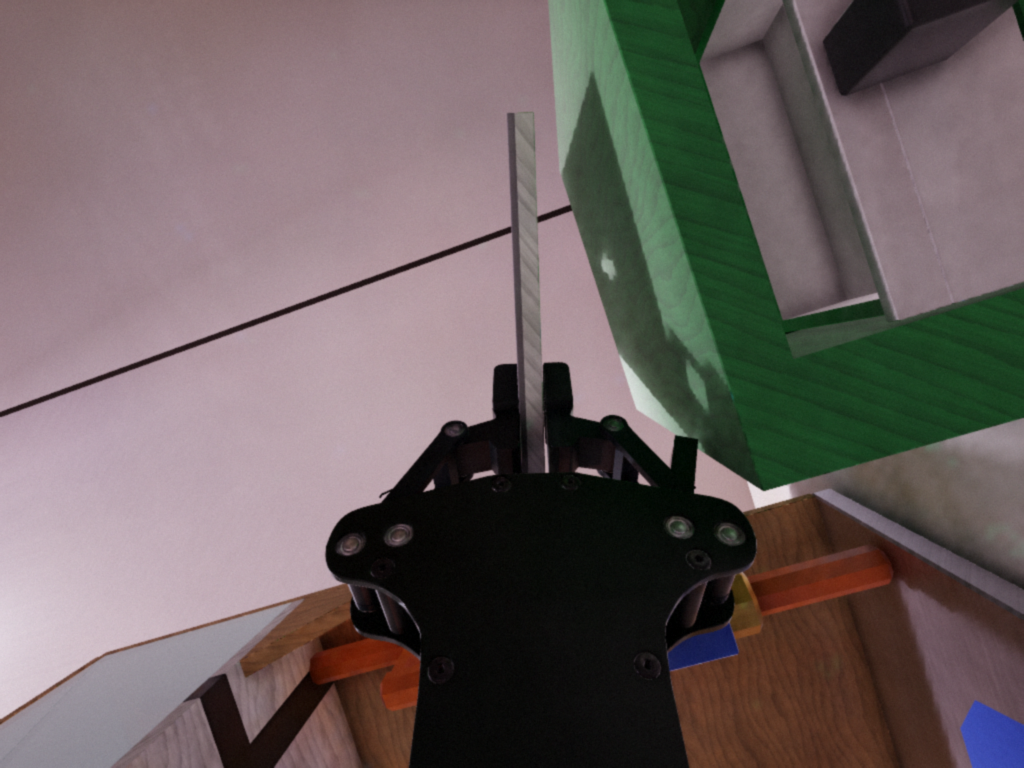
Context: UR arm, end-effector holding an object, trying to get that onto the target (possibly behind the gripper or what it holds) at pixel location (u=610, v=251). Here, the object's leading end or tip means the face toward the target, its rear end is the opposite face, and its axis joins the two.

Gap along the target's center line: 0.0348 m
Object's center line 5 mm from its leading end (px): (523, 304)
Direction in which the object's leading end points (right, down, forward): [1.00, -0.04, -0.03]
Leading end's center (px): (534, 303)
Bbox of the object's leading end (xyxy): [528, 111, 546, 511]
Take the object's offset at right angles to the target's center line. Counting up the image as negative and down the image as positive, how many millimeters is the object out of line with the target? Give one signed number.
+10.3 mm
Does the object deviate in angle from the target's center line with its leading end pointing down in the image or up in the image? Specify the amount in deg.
16 degrees down
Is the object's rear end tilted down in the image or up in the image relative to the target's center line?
Up
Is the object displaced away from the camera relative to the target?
Yes
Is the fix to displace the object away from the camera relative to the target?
No
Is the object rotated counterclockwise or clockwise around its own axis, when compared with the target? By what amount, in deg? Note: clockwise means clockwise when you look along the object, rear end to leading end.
12 degrees clockwise
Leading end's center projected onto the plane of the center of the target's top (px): (612, 277)
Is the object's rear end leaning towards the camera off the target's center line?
Yes
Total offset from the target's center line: 0.0222 m
